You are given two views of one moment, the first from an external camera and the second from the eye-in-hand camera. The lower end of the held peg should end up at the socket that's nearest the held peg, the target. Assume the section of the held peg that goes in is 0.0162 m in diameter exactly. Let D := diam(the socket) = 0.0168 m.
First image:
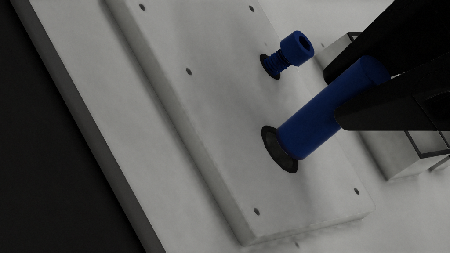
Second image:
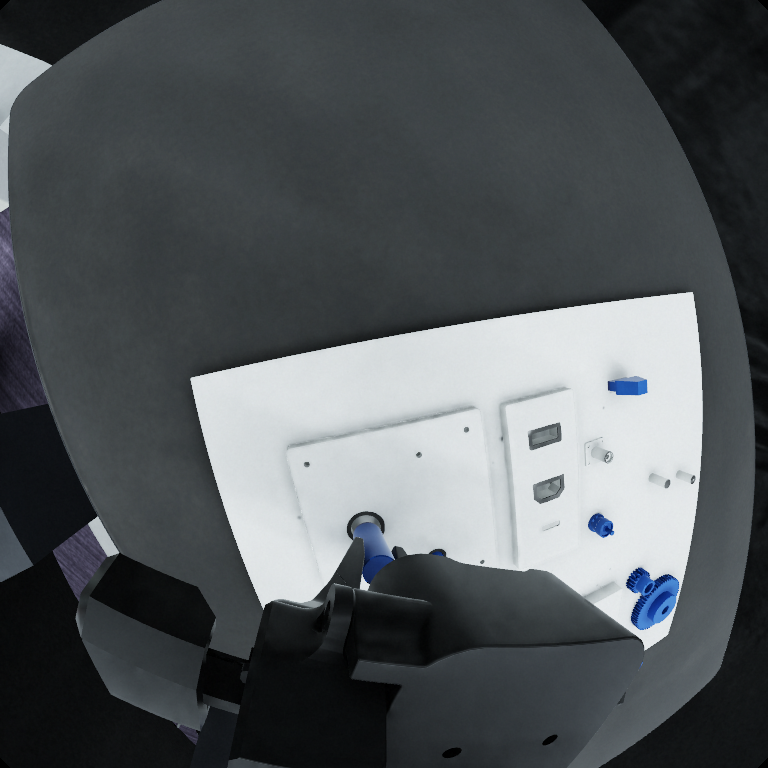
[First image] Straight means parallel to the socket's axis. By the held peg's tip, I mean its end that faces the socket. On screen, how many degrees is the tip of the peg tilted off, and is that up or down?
5°, down
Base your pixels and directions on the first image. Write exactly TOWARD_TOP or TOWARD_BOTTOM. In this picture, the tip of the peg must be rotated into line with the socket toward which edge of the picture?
TOWARD_TOP
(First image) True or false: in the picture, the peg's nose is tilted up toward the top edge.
False
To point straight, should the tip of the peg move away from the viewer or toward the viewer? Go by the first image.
toward
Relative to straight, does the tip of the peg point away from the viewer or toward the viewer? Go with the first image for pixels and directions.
away
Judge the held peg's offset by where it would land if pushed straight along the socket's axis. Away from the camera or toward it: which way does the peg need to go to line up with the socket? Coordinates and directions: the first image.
toward
